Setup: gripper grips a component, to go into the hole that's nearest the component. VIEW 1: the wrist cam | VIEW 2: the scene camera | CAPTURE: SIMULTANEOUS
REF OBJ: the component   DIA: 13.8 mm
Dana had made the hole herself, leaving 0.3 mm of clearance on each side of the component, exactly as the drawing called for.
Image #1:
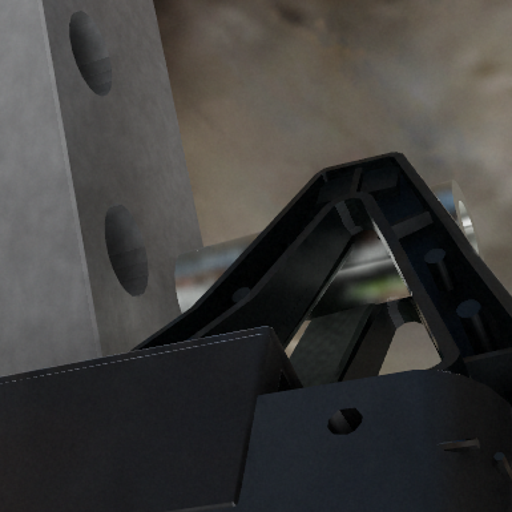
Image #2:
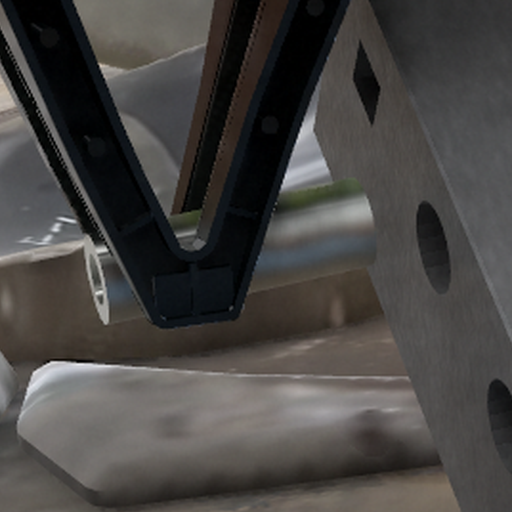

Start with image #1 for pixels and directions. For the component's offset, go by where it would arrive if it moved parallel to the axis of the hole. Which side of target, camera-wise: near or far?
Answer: Far.

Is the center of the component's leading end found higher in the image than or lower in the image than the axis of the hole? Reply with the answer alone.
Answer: lower

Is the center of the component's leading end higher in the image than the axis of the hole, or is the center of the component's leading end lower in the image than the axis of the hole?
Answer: lower

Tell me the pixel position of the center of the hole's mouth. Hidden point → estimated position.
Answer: (127, 249)

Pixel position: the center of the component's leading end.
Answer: (194, 298)

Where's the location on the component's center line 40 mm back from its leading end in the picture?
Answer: (454, 232)

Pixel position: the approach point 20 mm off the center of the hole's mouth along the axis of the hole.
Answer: (247, 217)

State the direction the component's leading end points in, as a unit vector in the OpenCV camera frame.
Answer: [-0.88, 0.32, 0.34]

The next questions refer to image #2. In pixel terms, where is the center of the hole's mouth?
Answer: (433, 248)

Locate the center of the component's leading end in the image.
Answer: (361, 221)

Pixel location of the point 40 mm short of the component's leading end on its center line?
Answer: (109, 276)

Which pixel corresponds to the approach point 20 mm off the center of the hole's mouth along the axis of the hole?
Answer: (307, 274)

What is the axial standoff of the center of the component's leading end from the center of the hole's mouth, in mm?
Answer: 8.1 mm

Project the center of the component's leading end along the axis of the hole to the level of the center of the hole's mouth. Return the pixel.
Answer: (410, 211)

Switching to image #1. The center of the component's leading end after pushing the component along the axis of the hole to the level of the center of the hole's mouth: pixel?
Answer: (146, 310)
